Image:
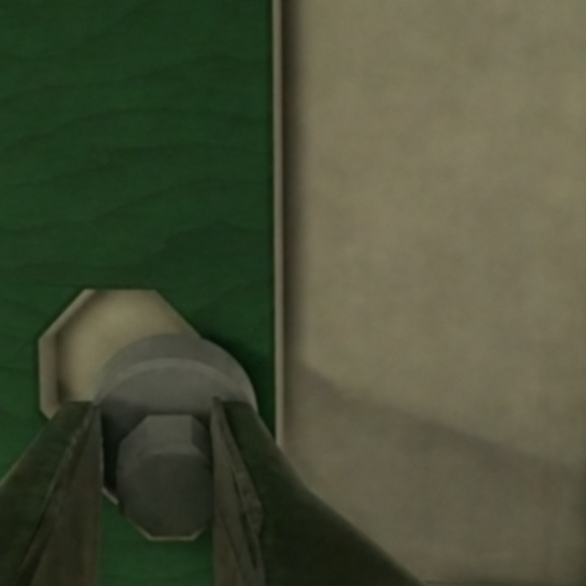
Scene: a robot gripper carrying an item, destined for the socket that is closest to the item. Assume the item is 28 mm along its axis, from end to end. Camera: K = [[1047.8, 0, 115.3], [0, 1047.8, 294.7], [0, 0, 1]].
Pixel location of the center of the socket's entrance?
(119, 378)
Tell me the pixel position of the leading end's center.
(171, 410)
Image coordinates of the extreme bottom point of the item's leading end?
(171, 485)
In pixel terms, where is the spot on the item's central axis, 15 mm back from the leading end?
(170, 452)
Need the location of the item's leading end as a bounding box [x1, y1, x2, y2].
[88, 331, 255, 485]
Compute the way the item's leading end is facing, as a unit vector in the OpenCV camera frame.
[0.06, -0.30, 0.95]
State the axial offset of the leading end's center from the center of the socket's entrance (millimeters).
6.7
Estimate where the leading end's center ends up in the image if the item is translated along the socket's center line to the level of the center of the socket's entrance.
(182, 401)
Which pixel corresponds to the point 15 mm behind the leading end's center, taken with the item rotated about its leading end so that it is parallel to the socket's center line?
(145, 431)
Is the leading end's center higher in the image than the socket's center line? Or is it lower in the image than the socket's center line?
Lower
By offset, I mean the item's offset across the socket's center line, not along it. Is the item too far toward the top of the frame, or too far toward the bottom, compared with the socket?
Too far toward the bottom
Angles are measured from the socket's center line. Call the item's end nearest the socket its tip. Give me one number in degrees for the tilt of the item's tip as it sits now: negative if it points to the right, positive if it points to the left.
+14°
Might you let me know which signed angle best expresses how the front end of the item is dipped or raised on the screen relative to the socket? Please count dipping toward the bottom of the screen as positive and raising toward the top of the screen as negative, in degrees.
-11°
